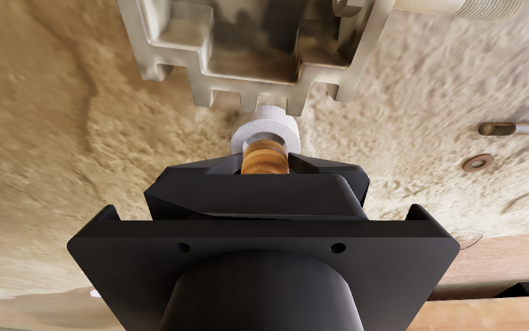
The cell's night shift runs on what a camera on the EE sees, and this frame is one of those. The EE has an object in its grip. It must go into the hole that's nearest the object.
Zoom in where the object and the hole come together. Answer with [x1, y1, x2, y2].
[200, 110, 300, 210]
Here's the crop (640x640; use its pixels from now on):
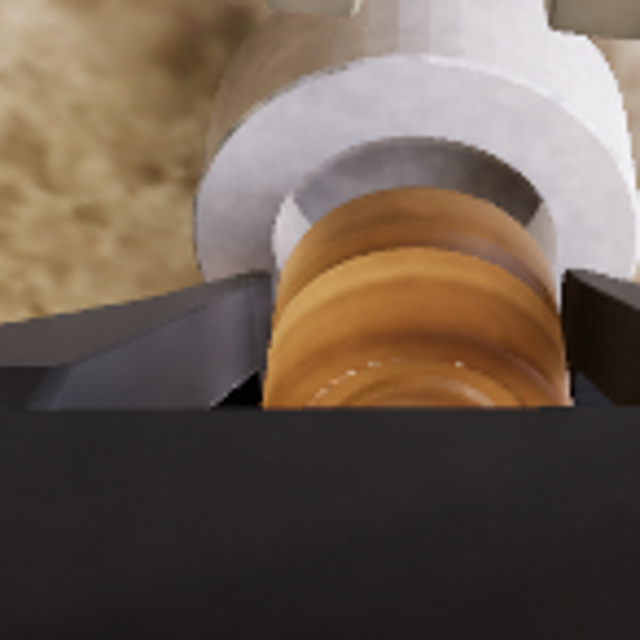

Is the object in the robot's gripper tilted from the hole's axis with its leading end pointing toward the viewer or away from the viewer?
away

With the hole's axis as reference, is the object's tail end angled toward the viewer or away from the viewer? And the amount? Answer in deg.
toward, 5°

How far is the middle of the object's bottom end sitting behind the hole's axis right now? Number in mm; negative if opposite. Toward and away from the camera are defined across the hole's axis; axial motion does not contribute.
2.0

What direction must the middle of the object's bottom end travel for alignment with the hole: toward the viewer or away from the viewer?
toward

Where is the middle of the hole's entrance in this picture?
[415, 252]

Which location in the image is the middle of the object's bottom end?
[416, 297]

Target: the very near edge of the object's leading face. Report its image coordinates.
[420, 180]

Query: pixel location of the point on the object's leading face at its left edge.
[279, 294]

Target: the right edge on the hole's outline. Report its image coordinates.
[556, 256]

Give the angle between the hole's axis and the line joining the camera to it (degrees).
41°

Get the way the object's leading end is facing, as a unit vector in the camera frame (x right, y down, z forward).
[0.00, -0.66, 0.76]

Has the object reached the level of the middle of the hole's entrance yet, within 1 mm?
no

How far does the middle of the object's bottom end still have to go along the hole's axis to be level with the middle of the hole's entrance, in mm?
5.9 mm

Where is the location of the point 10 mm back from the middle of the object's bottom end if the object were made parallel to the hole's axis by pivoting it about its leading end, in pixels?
[415, 356]

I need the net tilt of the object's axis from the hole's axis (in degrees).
5°
